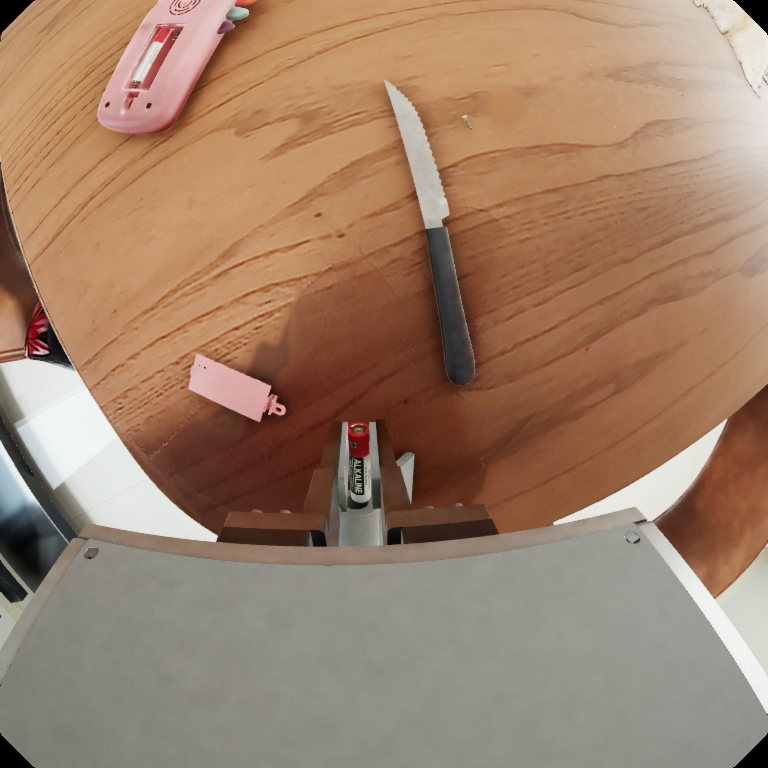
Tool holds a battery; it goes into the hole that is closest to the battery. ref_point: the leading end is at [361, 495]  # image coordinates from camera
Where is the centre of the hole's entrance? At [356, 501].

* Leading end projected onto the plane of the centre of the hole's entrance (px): [361, 501]
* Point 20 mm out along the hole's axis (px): [355, 469]
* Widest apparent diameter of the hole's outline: 25 px
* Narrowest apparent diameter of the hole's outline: 15 px
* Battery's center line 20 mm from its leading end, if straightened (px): [360, 462]
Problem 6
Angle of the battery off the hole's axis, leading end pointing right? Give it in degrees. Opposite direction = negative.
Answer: 1.1
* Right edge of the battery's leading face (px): [371, 495]
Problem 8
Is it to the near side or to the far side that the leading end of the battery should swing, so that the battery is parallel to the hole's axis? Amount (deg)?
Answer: Near side, 12.6°
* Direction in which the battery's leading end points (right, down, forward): [-0.02, 0.87, 0.50]
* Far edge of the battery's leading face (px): [360, 488]
